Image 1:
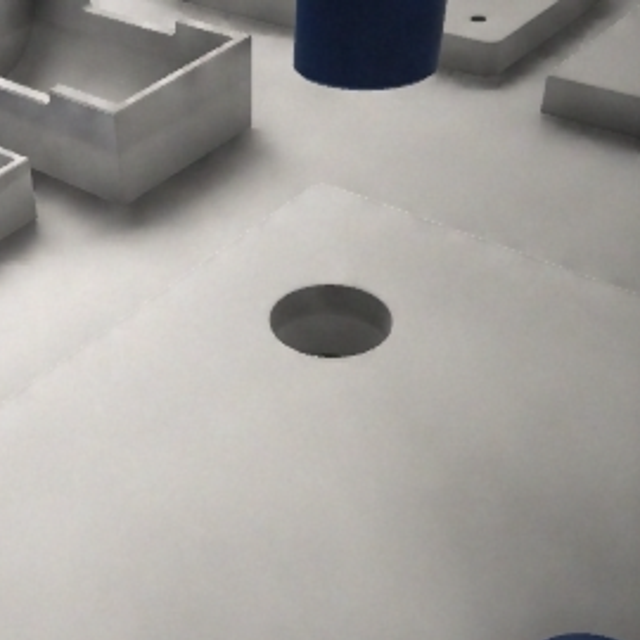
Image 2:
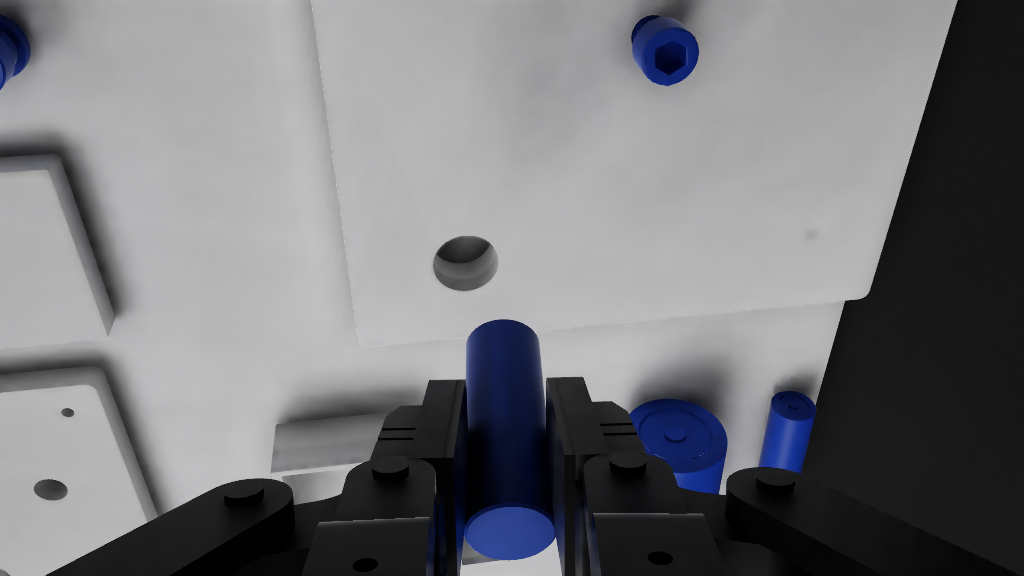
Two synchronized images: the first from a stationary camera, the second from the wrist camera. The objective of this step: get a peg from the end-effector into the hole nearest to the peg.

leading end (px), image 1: [364, 68]
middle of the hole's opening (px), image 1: [330, 319]
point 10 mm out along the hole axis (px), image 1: [333, 262]
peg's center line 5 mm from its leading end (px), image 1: [368, 24]
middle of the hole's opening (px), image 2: [466, 264]
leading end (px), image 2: [502, 346]
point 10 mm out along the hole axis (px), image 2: [470, 285]
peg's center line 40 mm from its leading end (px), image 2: [509, 492]
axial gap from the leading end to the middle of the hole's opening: 0.042 m
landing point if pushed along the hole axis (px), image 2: [480, 246]
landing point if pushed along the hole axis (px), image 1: [345, 346]

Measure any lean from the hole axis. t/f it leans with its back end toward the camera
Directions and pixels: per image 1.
false

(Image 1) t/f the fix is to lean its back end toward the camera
true

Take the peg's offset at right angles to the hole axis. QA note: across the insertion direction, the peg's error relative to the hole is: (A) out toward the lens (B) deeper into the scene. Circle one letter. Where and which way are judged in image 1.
A

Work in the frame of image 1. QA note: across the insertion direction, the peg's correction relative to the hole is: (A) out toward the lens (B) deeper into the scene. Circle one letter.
B
